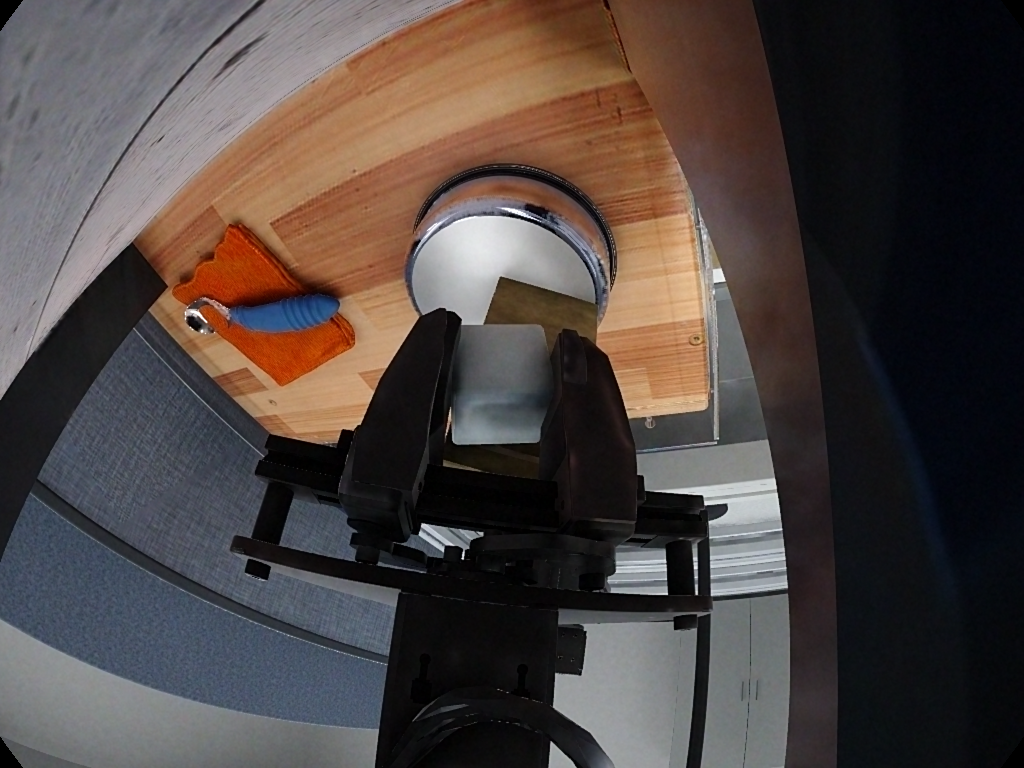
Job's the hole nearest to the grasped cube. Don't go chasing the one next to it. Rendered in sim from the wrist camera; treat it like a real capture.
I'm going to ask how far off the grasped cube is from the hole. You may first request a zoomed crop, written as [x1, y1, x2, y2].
[390, 240, 680, 530]
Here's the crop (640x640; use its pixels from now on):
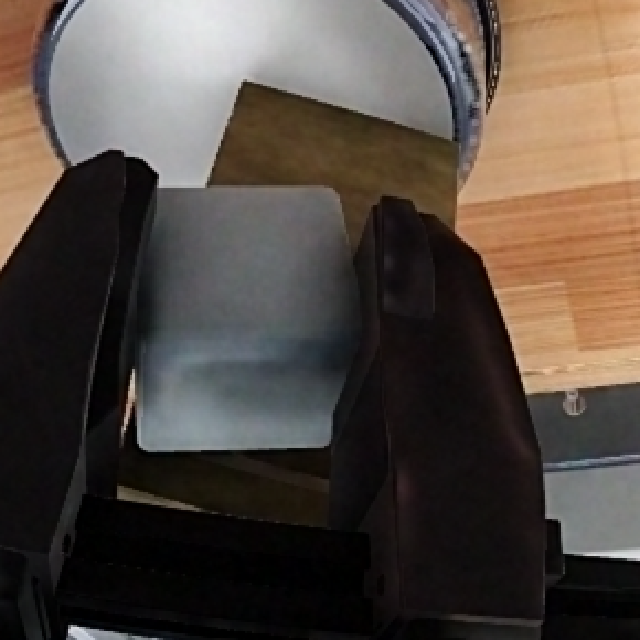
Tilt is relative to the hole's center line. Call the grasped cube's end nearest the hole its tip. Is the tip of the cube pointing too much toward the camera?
No
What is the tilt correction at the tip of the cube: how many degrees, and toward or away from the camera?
2° toward the camera
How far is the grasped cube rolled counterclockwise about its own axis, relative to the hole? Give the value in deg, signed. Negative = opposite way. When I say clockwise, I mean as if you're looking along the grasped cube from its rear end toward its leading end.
17
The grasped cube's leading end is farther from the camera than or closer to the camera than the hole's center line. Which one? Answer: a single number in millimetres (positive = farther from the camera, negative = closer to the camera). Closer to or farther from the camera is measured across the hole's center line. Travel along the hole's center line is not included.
-4.6
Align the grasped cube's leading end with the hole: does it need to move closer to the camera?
No
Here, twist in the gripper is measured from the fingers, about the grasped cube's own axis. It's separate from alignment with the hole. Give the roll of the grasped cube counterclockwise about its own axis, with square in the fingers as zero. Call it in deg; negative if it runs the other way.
11
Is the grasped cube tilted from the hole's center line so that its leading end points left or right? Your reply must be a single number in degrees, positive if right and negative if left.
5
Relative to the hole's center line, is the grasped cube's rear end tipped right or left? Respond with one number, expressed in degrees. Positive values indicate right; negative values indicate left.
-5
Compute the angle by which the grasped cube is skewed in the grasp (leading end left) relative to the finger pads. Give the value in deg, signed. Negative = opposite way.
-1
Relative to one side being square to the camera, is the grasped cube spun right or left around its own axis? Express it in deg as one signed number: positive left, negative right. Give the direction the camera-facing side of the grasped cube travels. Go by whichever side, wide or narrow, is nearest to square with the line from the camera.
-13
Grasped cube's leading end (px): (226, 376)
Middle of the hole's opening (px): (297, 385)
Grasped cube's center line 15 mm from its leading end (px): (238, 307)
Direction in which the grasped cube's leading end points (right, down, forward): [-0.13, 0.60, 0.79]
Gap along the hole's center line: 2.2 mm
